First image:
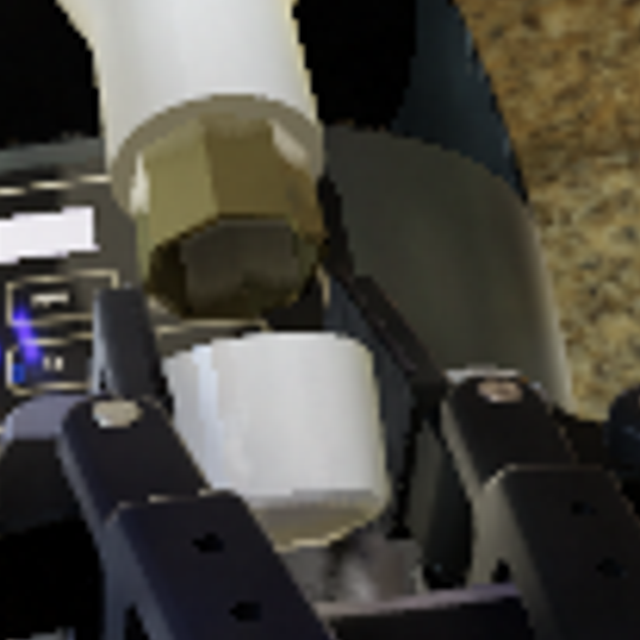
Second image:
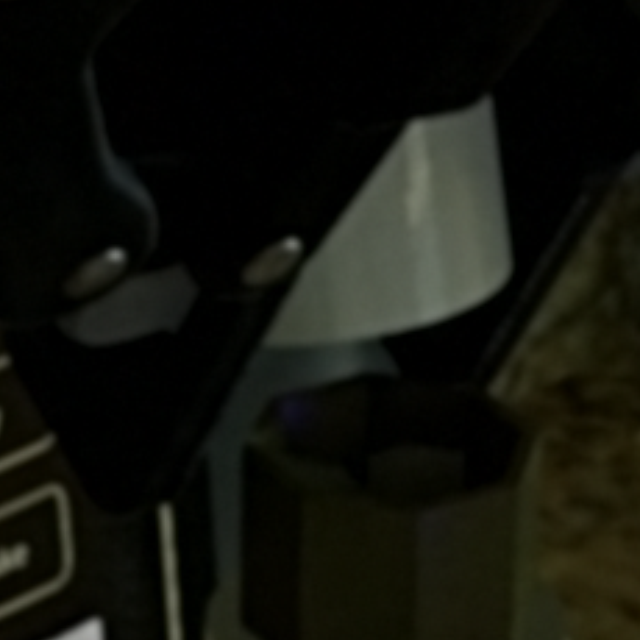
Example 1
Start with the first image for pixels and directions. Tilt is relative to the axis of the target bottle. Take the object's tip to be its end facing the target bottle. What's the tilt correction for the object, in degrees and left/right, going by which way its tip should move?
2° left
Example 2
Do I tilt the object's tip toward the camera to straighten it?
No.
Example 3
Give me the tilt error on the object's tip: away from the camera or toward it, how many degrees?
Toward the camera, 11°
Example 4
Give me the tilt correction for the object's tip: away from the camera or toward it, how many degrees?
Away from the camera, 11°
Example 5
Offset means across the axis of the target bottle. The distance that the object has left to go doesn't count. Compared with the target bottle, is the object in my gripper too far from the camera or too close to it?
It's too far from the camera.
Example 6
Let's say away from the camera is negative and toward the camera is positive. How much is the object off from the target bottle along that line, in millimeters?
-7.3 mm
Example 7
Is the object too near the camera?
No
